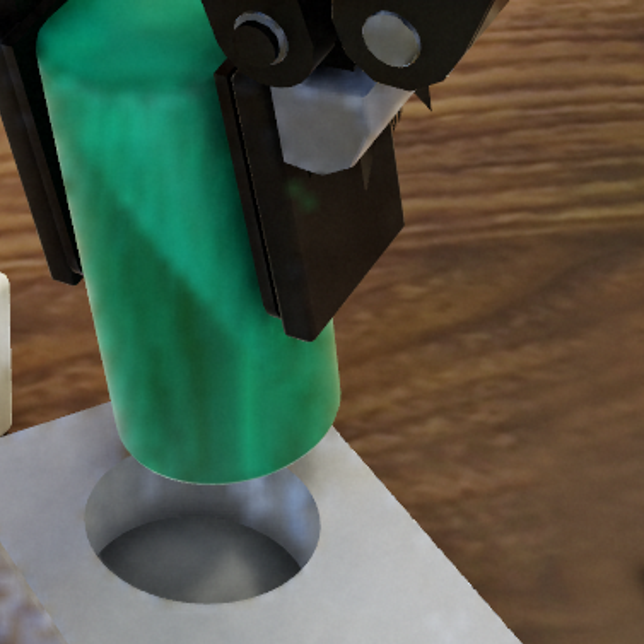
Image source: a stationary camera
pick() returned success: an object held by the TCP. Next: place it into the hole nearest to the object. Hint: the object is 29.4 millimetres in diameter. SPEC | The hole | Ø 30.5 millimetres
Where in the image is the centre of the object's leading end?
(227, 410)
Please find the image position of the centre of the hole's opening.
(201, 519)
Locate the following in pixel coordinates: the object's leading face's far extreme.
(232, 337)
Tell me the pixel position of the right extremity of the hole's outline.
(320, 527)
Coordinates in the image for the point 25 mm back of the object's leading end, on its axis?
(203, 259)
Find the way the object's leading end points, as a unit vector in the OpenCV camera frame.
[0.22, 0.66, 0.72]
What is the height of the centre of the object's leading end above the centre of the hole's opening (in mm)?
7.6
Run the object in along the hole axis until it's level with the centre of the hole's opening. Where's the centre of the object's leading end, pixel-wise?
(224, 453)
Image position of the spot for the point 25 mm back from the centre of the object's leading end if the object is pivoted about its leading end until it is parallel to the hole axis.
(240, 255)
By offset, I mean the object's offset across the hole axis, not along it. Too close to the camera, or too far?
Too far.
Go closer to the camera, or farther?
Closer.
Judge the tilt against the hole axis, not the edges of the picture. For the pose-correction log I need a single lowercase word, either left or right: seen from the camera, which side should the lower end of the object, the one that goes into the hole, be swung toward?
left
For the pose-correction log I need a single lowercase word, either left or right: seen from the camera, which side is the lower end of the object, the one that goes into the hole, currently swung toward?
right
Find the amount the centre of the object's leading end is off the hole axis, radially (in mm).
13.2
